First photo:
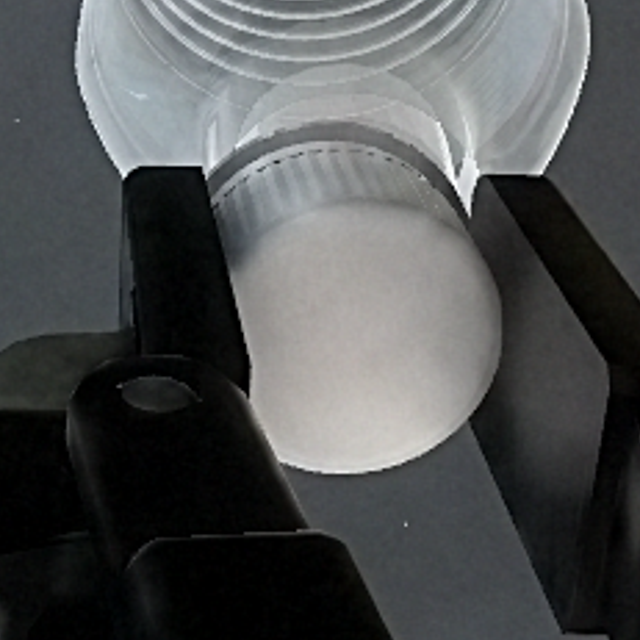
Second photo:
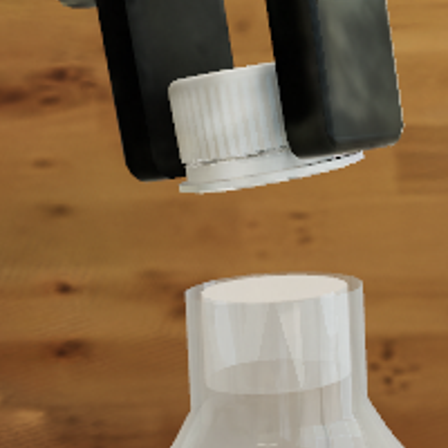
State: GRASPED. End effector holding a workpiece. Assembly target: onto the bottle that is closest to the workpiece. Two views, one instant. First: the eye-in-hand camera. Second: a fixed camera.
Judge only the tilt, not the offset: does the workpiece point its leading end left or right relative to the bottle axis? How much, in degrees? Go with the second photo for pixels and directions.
right, 8°
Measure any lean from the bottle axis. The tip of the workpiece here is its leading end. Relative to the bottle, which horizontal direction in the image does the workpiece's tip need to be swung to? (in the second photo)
Left
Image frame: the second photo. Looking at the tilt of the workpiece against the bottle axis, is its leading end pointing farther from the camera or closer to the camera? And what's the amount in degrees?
closer, 1°
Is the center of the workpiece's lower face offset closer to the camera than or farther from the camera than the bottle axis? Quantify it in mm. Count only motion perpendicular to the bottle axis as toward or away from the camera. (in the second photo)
closer, 5 mm
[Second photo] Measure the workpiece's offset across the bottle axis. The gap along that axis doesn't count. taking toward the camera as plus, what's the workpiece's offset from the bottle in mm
+5 mm
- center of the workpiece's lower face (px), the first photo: [319, 261]
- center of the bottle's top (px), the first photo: [346, 218]
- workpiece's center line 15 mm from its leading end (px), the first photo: [349, 336]
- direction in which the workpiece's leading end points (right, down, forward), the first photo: [0.00, -0.31, 0.95]
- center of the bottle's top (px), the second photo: [274, 287]
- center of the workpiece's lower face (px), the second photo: [273, 177]
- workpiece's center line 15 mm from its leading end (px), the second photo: [254, 77]
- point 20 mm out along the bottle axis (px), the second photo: [268, 157]
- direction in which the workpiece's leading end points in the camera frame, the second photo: [0.17, 0.98, 0.05]
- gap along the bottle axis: 17 mm
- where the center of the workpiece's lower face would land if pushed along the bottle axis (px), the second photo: [278, 293]
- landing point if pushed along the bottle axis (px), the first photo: [312, 178]
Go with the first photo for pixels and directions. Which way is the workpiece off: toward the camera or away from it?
Toward the camera, 5 mm.
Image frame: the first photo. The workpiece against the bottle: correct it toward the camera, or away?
away
